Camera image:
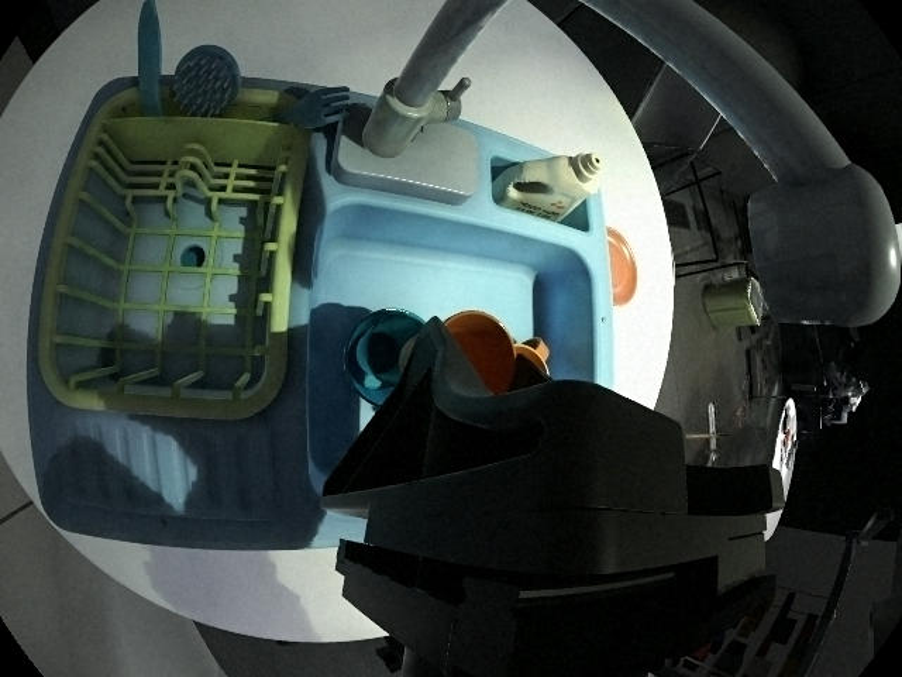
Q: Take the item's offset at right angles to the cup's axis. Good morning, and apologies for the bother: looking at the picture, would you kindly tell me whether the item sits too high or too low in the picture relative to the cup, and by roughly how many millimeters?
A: Too low, by 7 mm
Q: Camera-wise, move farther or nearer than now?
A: Nearer
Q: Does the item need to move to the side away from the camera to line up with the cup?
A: No
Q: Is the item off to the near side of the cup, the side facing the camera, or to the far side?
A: far
